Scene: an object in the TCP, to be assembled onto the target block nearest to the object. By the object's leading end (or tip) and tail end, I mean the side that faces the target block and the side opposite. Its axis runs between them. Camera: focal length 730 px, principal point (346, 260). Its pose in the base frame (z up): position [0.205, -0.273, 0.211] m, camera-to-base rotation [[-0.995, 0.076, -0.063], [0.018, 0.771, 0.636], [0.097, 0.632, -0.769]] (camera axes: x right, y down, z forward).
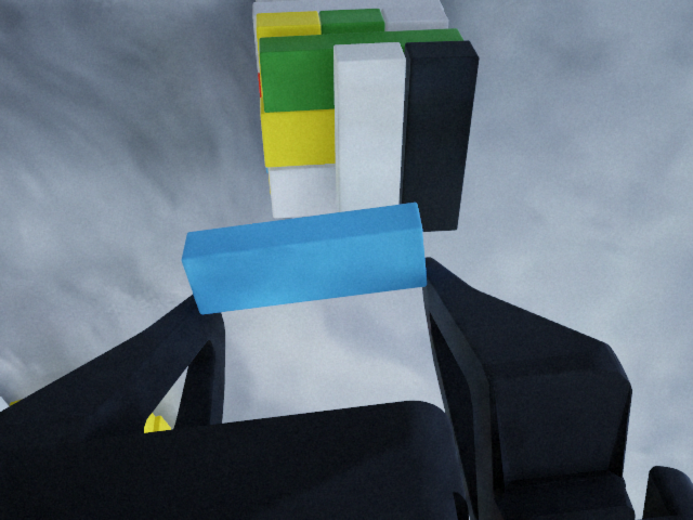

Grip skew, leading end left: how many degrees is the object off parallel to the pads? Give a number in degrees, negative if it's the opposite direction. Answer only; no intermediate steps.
0
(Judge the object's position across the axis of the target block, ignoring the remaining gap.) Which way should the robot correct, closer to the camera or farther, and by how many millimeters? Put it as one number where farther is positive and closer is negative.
-4 mm
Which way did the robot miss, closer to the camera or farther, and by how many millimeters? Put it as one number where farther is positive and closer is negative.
+4 mm
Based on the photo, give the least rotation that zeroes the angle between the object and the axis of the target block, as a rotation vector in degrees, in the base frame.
[-1, -3, 0]
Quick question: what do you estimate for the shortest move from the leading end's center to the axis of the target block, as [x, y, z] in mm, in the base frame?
[-0.3, -4.5, 0.0]
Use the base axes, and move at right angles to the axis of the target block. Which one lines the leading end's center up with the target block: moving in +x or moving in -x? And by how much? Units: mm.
0 mm
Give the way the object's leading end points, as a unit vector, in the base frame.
[-0.06, 0.01, -1.00]
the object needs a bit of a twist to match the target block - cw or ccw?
cw
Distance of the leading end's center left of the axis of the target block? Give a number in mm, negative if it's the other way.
0
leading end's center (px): (306, 245)
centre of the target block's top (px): (298, 140)
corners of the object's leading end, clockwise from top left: (186, 231), (417, 200), (422, 258), (205, 286)
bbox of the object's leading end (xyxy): [186, 200, 422, 286]
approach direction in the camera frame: [-0.10, -0.63, 0.77]
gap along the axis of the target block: 39 mm
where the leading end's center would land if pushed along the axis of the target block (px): (298, 154)
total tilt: 3 degrees
